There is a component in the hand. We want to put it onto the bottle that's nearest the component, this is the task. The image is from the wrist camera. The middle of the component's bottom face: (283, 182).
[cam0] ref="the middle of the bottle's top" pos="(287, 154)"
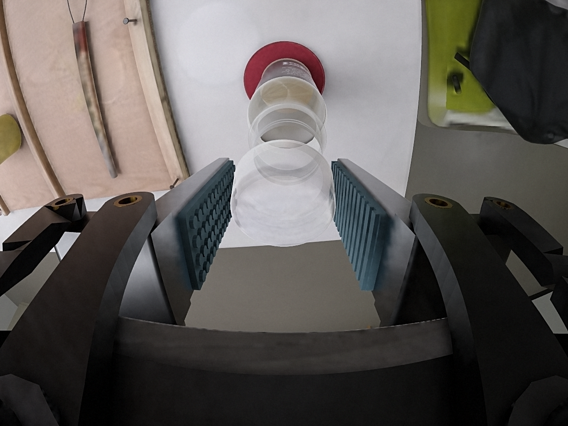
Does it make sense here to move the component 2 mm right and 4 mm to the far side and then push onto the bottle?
Not yet. That move goes the wrong way. Swing the component's back end 3.2° to the near side, pivoting on its leading end. Move the component 2 mm right and 4 mm to the near side. Then guide it straight on.
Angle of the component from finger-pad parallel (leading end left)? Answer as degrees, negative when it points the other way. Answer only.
-0.8
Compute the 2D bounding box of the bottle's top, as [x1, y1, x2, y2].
[253, 122, 322, 183]
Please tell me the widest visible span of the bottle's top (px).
70 px
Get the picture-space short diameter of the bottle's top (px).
61 px
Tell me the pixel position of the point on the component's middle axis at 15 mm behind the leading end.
(282, 205)
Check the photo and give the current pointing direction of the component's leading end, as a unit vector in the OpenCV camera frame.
[0.01, -0.68, 0.73]
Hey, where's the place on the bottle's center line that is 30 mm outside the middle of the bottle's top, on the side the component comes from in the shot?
(288, 190)
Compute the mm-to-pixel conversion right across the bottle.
2.1
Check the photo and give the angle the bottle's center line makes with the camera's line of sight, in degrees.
26.8°
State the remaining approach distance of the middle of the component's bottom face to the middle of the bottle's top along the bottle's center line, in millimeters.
17 mm
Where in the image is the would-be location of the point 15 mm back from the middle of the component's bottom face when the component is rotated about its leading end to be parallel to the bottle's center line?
(283, 203)
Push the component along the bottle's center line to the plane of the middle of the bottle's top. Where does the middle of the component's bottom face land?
(283, 162)
